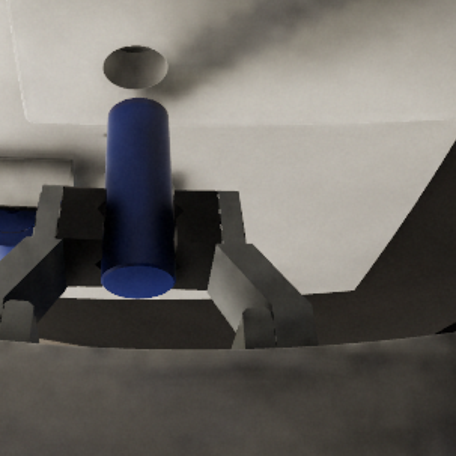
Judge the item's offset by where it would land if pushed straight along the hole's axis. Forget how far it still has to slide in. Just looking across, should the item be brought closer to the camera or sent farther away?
closer

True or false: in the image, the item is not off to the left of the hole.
True

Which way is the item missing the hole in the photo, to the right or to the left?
It's missing it to the right.

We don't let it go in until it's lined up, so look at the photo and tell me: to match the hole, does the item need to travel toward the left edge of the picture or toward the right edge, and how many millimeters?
Toward the left edge, 0.7 mm

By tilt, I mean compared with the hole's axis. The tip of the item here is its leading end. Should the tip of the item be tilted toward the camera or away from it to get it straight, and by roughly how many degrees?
Toward the camera, 4.9°
